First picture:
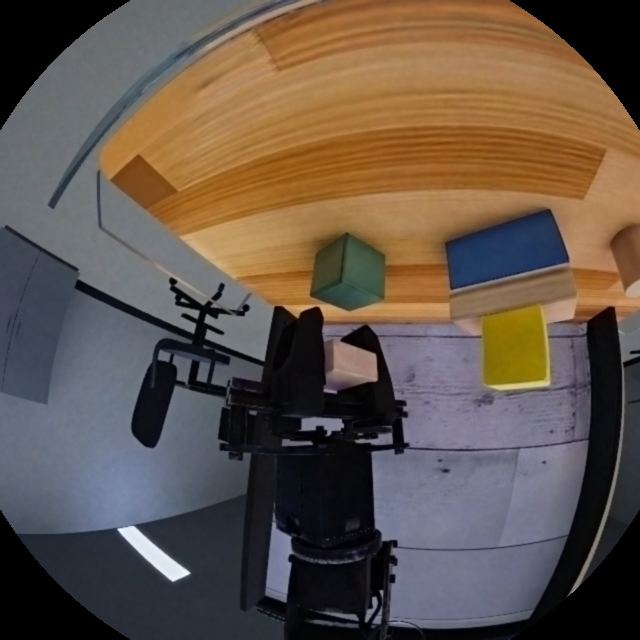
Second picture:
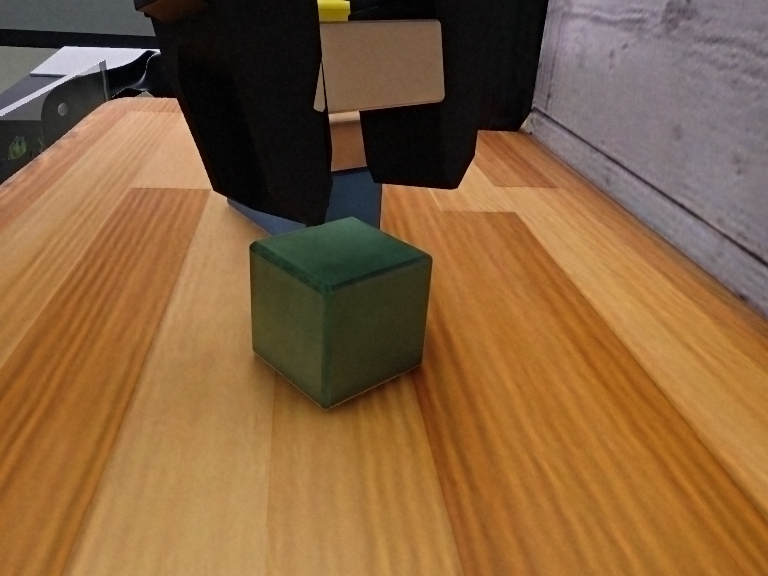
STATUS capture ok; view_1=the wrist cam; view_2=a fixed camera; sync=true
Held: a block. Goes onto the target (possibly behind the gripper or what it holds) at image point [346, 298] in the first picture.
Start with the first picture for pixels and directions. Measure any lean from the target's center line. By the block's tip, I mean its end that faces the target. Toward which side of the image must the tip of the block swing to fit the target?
Right

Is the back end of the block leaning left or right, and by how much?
Right, 7°

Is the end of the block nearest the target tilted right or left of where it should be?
left

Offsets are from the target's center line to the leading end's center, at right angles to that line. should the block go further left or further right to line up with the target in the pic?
further right

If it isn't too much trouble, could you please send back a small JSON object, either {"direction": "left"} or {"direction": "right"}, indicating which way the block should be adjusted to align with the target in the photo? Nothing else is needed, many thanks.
{"direction": "right"}

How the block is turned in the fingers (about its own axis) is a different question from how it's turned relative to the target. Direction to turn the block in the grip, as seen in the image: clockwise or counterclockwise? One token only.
counterclockwise

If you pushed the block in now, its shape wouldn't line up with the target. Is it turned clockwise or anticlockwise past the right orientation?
It's turned clockwise past it.

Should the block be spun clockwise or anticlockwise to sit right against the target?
anticlockwise

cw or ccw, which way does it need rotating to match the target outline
ccw

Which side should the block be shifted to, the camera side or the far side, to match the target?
The far side, 0.7 mm.

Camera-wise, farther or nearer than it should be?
Nearer

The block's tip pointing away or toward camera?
away

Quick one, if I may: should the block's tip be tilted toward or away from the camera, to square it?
Toward
